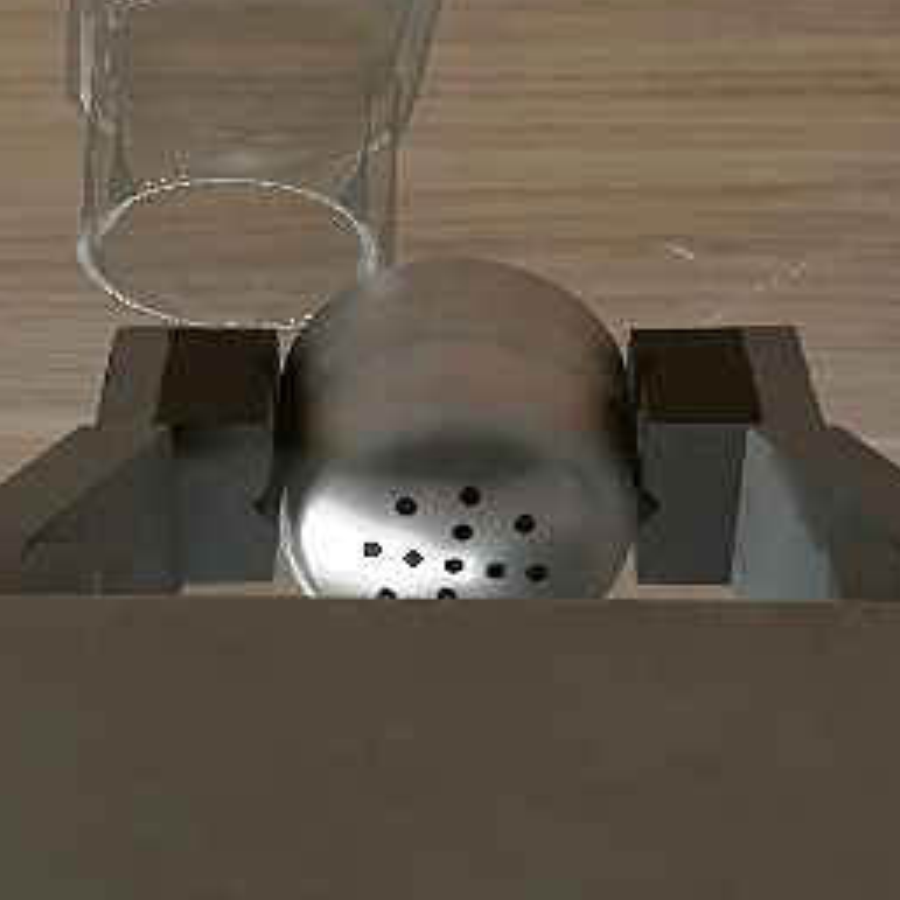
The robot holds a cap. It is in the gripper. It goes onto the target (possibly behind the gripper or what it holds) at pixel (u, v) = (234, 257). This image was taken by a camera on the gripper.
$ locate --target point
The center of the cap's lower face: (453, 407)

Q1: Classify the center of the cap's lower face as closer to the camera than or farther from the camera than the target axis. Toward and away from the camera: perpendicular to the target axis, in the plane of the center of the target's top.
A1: farther

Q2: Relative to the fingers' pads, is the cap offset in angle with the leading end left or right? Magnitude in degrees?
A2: right, 0.6°

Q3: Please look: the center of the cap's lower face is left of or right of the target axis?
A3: right

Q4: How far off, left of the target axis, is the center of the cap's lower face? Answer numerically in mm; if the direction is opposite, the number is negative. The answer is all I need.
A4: -20.9

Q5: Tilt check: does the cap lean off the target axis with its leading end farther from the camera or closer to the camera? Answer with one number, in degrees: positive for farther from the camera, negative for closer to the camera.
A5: 26.9

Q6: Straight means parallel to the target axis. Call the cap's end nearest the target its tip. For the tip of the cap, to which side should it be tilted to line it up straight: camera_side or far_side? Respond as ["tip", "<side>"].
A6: ["tip", "camera_side"]

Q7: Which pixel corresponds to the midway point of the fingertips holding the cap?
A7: (452, 378)

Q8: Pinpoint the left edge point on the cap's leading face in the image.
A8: (277, 398)

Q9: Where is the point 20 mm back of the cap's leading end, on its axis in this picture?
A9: (454, 546)

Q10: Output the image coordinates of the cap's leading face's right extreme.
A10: (630, 415)

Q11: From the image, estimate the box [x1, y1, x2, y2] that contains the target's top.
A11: [76, 168, 394, 334]

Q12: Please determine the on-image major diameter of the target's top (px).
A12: 319 px

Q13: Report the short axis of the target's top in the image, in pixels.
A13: 164 px

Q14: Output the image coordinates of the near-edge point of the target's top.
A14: (229, 168)

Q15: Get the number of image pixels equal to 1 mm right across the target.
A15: 10.6

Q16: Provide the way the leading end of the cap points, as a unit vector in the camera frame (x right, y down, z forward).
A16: [0.06, -0.55, 0.83]

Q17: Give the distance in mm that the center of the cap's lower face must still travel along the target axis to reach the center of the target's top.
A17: 13.0 mm

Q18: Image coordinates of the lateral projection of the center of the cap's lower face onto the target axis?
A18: (227, 379)

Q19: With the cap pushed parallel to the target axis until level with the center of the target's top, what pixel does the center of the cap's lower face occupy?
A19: (453, 285)
